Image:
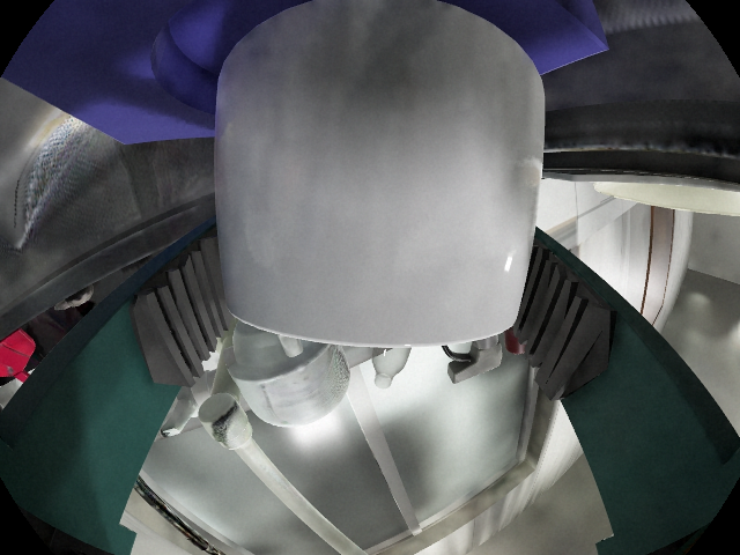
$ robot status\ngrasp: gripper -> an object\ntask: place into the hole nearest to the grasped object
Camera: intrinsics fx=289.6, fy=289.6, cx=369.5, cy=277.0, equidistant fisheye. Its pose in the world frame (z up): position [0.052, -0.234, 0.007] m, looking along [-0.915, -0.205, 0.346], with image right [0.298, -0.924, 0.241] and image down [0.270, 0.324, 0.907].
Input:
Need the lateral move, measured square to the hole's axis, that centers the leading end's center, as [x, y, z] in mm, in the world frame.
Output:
[-11.4, 21.4, -6.0]

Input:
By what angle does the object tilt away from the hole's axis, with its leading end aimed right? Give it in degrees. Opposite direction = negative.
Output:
1

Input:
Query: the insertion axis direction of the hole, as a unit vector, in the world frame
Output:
[-0.10, -0.32, -0.94]

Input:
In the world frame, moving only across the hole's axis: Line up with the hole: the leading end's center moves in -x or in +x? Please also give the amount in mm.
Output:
-x, 11.4 mm

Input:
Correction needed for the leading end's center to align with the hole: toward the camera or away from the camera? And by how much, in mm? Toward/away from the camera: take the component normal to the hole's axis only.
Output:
Away, 7.6 mm

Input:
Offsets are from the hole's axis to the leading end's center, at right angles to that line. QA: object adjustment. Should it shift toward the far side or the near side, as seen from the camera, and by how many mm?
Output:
Far side, 7.6 mm

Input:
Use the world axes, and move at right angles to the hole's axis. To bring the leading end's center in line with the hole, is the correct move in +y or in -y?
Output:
+y

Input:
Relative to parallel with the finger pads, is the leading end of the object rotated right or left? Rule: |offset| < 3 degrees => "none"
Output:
none

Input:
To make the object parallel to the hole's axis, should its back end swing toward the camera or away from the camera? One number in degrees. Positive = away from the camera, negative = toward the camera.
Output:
5

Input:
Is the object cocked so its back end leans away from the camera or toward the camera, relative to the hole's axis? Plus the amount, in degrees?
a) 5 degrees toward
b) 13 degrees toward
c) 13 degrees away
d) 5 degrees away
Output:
a

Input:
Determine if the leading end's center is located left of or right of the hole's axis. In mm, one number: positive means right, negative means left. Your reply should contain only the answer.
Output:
23.8

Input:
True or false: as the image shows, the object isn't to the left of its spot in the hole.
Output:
True
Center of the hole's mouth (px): (296, 79)
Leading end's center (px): (380, 110)
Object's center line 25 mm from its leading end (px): (376, 201)
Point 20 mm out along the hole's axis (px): (289, 141)
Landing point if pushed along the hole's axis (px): (381, 71)
